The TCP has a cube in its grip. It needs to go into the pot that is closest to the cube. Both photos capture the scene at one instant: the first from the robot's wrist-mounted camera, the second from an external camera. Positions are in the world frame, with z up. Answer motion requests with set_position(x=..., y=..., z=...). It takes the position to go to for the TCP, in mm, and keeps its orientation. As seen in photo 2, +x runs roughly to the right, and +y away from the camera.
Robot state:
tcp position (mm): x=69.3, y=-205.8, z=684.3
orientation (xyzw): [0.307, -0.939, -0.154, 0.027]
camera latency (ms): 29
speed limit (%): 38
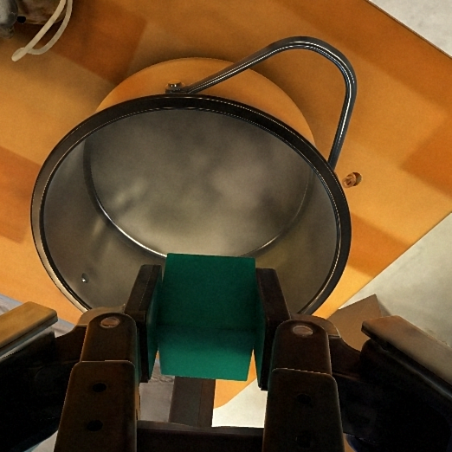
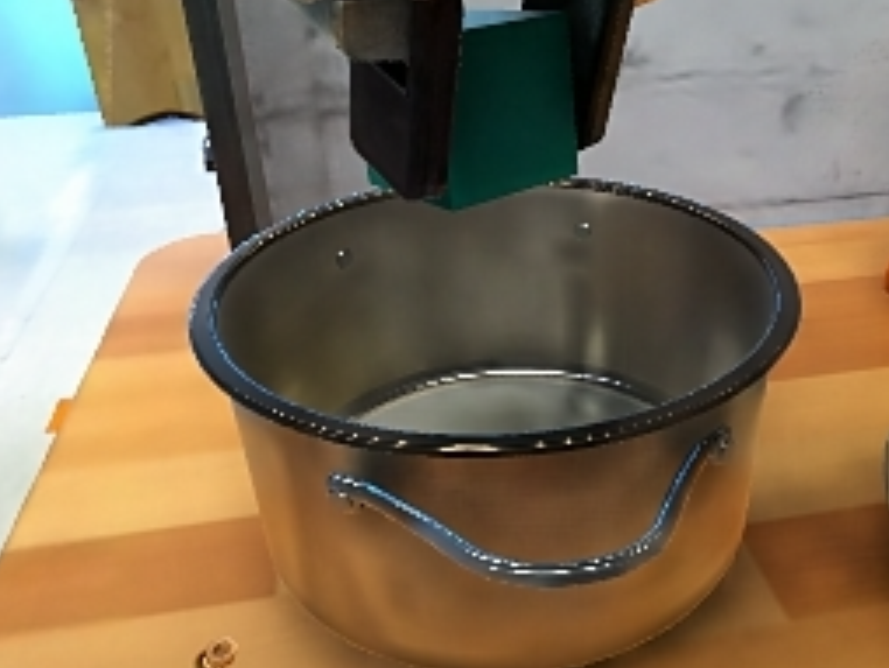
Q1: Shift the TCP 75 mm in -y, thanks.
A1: set_position(x=69.3, y=-280.8, z=684.3)
